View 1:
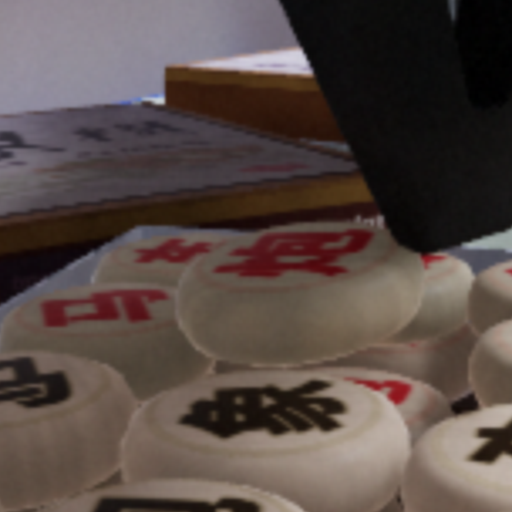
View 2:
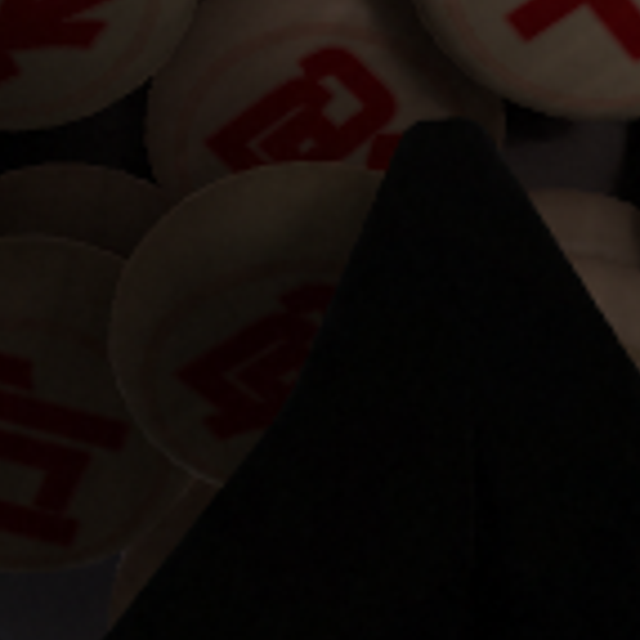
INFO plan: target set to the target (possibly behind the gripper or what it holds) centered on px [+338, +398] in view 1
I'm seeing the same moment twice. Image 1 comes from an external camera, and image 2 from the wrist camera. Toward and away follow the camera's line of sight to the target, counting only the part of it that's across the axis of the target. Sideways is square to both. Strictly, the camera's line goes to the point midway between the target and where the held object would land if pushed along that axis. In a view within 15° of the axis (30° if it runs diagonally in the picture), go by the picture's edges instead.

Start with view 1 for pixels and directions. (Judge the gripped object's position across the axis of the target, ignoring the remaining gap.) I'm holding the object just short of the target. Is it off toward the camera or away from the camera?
It's off toward the camera.
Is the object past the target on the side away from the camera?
No
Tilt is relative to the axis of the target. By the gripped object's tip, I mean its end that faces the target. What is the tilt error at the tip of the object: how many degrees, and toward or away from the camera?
5° away from the camera
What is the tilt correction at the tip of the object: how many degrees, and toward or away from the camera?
5° toward the camera
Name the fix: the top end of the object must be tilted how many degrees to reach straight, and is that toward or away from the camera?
5 degrees away from the camera
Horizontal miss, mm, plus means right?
-4 mm
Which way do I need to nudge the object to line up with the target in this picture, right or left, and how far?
Right, 4 mm
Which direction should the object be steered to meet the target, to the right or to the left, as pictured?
It should be steered to the right.
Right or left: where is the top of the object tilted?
left
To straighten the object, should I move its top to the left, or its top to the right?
Top to the right
